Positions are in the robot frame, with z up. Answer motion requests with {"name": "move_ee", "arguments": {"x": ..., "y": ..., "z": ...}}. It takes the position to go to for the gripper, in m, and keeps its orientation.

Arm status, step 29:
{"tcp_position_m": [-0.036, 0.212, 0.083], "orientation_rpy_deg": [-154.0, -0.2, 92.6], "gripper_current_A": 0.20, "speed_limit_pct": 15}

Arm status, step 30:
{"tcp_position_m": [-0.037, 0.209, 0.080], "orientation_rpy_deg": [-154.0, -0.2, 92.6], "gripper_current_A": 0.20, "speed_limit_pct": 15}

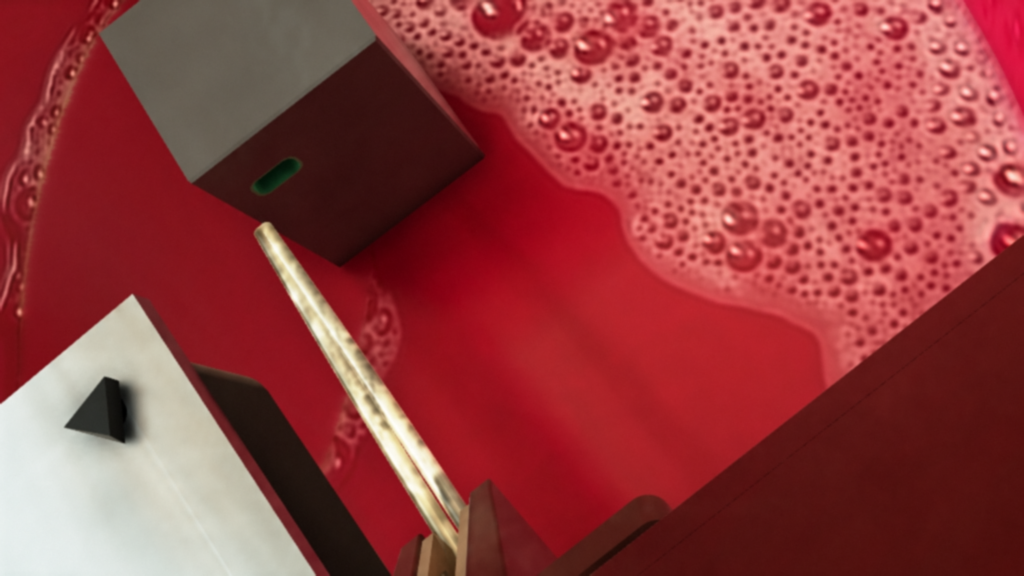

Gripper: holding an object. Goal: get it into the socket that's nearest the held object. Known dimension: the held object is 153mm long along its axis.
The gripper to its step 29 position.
{"name": "move_ee", "arguments": {"x": -0.036, "y": 0.212, "z": 0.083}}
